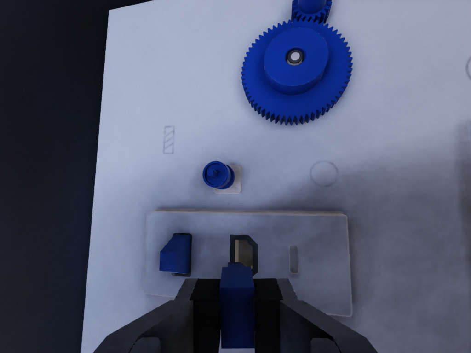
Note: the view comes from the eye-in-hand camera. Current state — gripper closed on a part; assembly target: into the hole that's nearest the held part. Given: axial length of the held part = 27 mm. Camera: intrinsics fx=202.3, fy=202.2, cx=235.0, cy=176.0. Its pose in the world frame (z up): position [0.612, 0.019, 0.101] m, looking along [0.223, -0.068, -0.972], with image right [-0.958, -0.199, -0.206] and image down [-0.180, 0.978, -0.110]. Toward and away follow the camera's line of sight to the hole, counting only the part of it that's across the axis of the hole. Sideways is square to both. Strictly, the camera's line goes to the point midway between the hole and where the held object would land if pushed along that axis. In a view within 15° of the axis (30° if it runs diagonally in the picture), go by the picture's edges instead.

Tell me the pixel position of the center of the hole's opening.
(243, 257)

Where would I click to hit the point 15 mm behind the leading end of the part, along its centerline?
(237, 297)

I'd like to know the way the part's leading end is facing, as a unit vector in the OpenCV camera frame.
[0.01, 0.01, 1.00]

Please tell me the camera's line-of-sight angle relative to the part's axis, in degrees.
26.2

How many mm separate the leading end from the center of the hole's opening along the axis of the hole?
16 mm

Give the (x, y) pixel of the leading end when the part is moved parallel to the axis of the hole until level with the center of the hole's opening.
(242, 268)

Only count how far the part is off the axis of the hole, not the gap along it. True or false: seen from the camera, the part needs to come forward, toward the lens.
True

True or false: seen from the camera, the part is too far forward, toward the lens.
False

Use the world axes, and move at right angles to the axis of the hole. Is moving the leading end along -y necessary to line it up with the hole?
yes

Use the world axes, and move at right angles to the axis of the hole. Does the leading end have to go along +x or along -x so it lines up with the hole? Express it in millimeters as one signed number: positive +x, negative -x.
1

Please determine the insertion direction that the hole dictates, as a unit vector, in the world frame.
[0.00, 0.00, -1.00]

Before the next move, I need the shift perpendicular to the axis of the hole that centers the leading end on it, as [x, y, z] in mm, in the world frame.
[0.8, -5.9, 0.0]

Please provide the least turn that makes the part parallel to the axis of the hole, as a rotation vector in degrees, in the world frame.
[3, 12, 0]
